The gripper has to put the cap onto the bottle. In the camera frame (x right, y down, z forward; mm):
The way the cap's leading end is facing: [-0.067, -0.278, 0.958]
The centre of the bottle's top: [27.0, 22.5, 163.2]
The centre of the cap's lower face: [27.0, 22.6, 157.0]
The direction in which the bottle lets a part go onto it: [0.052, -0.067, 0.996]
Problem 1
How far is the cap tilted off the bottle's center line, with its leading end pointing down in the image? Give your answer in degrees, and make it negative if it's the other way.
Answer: -12
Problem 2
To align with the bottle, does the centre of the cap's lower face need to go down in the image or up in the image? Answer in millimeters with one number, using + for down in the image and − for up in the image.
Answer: 0.3
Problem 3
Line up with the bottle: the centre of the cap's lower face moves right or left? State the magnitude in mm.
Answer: Left, 0.3 mm
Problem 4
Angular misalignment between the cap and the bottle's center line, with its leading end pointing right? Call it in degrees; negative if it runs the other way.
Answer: -7
